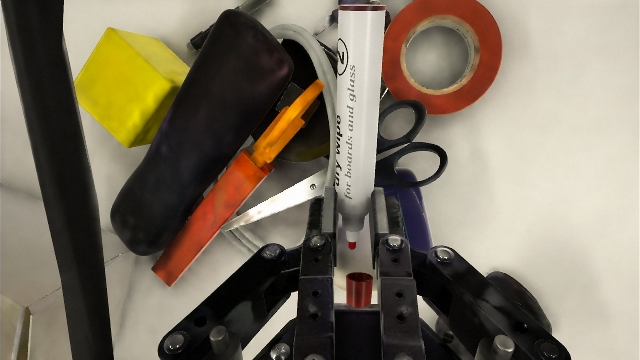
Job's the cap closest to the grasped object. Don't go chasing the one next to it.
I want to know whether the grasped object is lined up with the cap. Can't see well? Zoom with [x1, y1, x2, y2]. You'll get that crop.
[270, 180, 390, 300]
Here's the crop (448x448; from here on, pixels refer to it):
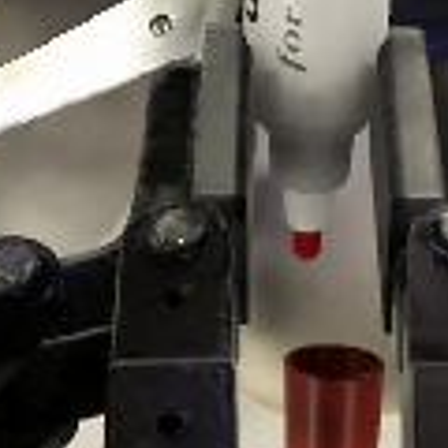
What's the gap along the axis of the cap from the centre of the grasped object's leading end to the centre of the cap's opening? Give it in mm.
16.5 mm
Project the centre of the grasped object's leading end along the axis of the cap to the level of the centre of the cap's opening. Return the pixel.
[302, 368]
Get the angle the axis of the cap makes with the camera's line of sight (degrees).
70.0
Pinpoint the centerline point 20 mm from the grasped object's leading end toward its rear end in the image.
[311, 135]
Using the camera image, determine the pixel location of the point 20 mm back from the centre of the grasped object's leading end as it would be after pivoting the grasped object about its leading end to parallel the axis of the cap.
[310, 118]
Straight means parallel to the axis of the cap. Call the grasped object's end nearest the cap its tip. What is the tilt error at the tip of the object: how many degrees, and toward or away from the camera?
19.2° away from the camera
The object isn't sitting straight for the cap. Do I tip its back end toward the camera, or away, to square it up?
Away
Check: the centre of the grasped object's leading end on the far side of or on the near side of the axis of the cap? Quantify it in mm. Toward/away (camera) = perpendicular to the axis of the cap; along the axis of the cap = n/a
3.9 mm to the near side
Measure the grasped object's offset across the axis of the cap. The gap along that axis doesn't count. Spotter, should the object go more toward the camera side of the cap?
No
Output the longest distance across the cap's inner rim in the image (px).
86
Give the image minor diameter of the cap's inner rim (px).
30
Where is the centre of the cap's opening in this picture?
[334, 360]
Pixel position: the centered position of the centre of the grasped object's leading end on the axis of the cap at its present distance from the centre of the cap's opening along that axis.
[338, 250]
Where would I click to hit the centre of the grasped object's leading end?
[306, 256]
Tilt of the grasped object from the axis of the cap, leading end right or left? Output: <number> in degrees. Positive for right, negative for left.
-0.5
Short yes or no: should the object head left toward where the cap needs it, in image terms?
No
